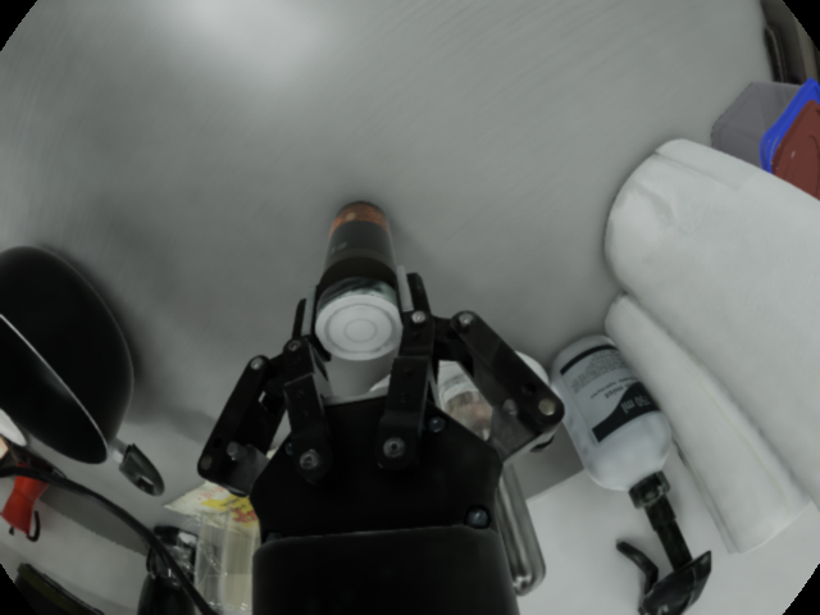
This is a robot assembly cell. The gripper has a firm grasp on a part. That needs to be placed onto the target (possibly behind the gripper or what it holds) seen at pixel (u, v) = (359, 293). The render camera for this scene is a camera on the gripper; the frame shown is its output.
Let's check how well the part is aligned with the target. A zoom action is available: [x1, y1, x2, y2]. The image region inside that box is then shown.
[260, 220, 400, 360]
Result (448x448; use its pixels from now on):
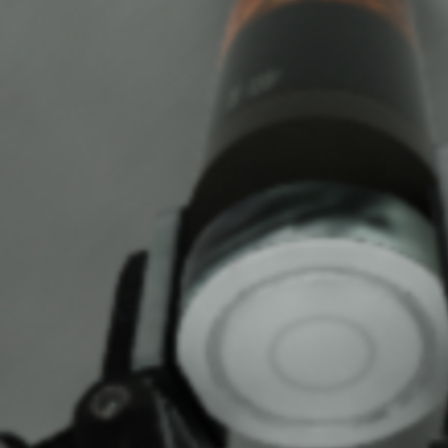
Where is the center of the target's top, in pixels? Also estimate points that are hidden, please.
[318, 236]
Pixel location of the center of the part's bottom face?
[318, 293]
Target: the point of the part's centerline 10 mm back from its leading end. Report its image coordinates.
[321, 341]
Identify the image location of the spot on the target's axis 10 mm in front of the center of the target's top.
[317, 274]
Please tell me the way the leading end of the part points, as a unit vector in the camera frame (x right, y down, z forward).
[-0.15, -0.66, 0.74]
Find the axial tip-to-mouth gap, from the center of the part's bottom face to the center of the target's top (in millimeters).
8.1 mm
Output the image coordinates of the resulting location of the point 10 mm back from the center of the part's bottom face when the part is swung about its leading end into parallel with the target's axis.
[318, 336]
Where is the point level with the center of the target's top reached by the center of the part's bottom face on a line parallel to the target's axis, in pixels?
[319, 262]
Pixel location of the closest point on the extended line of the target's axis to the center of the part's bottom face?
[317, 266]
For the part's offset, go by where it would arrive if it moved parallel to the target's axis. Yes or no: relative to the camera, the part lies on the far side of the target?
Yes
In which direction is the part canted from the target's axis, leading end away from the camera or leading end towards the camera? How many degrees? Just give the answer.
towards, 5 degrees
